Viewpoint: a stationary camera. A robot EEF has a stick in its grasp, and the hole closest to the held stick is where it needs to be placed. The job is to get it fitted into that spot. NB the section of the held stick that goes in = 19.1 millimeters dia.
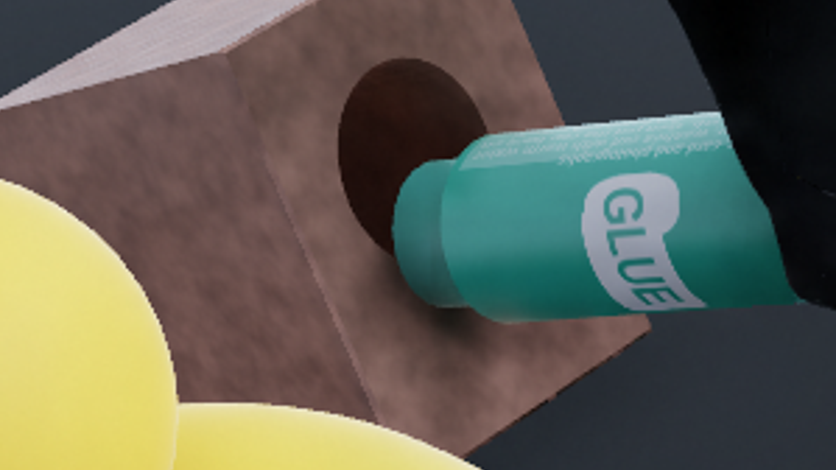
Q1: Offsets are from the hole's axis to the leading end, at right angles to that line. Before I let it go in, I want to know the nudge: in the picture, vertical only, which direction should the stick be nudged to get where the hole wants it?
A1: Up
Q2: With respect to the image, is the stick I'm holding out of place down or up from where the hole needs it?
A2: down
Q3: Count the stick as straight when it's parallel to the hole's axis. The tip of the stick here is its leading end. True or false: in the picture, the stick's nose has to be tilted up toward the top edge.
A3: False
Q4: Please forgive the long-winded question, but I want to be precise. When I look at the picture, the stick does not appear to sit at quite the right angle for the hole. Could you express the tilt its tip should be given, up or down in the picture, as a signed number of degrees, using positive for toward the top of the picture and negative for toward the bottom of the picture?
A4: -6°
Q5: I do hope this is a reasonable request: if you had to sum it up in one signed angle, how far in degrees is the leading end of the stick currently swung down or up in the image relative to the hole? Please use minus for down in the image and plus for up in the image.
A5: +6°
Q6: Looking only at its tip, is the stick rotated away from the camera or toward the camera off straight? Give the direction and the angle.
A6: Toward the camera, 5°
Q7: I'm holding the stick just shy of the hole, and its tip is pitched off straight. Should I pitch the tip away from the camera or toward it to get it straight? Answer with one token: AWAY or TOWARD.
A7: AWAY
